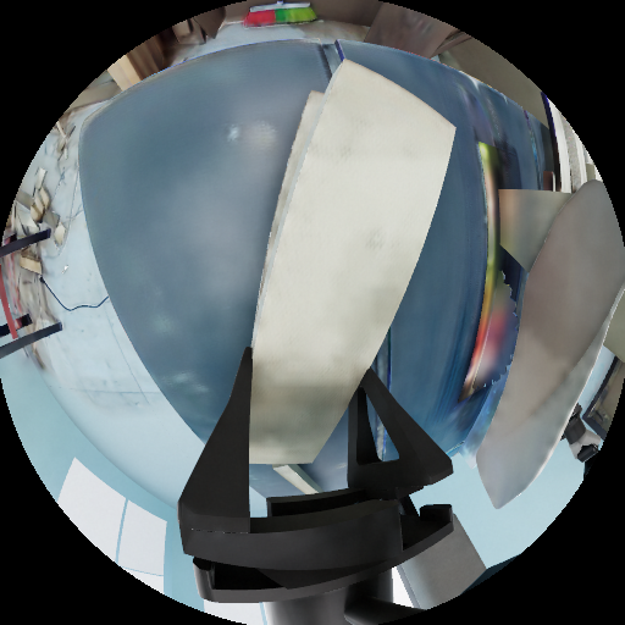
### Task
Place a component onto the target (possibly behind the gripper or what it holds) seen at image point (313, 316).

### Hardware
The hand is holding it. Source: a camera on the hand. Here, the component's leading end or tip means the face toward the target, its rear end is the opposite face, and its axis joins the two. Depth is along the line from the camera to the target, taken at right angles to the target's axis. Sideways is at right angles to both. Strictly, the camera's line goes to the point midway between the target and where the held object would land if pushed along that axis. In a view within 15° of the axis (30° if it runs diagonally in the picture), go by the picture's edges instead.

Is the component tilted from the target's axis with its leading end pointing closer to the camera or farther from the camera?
Closer

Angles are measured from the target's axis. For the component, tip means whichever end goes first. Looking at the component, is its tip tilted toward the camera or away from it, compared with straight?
toward

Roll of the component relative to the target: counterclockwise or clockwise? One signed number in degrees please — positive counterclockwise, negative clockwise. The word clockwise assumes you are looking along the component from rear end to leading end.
-3

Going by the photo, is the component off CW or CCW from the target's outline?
It's off 3° CW.
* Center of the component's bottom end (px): (317, 322)
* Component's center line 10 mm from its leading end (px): (322, 333)
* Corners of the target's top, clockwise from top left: (310, 88), (414, 131), (315, 443), (243, 442)
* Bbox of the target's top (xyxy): [243, 88, 414, 443]
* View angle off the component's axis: 33°
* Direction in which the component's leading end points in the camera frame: [-0.23, -0.44, 0.87]
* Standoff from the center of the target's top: 8.8 mm
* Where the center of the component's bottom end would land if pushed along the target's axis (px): (314, 315)
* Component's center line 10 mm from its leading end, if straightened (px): (322, 332)
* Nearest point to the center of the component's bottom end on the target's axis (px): (317, 324)
